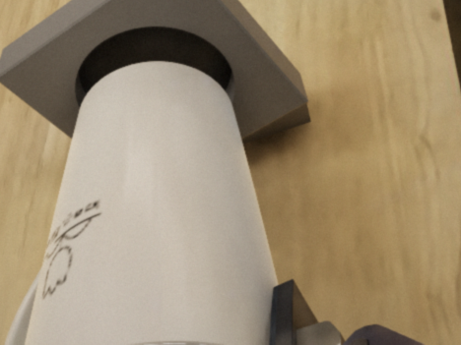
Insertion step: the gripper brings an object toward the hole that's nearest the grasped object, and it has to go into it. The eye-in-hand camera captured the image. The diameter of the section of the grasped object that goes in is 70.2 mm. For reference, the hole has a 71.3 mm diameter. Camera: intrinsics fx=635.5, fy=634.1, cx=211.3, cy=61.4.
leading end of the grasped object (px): (157, 117)
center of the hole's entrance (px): (155, 92)
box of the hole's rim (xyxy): [75, 27, 234, 148]
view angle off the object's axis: 43°
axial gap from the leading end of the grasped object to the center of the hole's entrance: 8 mm
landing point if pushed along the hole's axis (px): (156, 105)
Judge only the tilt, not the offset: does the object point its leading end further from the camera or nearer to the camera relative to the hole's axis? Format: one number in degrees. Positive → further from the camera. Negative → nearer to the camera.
0
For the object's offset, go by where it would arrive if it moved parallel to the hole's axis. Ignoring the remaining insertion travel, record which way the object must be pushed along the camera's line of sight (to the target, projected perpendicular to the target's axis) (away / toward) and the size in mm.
Toward, 8 mm
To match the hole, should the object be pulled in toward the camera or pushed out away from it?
Pulled in
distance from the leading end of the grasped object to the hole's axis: 8 mm
